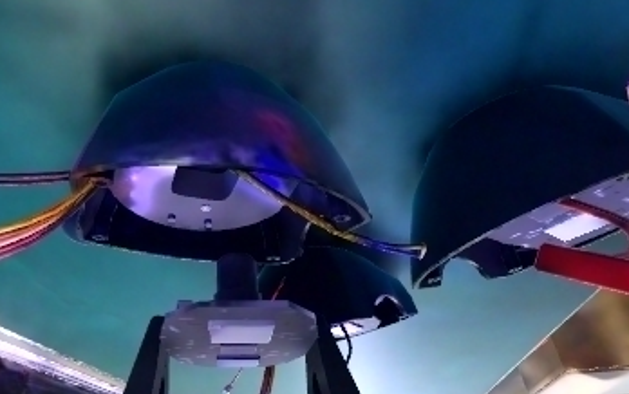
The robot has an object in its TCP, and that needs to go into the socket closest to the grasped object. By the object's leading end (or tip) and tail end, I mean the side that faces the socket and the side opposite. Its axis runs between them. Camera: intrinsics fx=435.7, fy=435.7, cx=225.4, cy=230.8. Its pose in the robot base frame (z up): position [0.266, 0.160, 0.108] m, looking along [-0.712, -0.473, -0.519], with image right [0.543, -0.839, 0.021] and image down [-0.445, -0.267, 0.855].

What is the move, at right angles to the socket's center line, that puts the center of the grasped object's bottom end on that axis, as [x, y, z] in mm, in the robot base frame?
[-5.4, 7.8, 0.0]
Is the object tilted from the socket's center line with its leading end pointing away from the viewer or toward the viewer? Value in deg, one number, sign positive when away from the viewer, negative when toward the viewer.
-3
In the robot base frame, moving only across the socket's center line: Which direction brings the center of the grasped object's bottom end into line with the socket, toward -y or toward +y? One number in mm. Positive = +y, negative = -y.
8
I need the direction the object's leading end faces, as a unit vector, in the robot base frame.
[0.05, 0.02, -1.00]
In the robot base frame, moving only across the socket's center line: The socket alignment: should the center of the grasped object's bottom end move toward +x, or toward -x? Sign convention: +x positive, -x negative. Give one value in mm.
-5
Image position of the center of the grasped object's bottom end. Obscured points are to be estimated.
(236,259)
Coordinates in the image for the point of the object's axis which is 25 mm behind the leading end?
(238,343)
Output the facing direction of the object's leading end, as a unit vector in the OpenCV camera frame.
[-0.01, -0.88, 0.47]
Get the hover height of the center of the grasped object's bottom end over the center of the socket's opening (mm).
30 mm
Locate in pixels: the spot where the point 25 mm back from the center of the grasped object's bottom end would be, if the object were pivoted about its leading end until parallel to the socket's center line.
(239,342)
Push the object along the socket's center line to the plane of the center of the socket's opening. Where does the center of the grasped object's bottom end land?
(233,179)
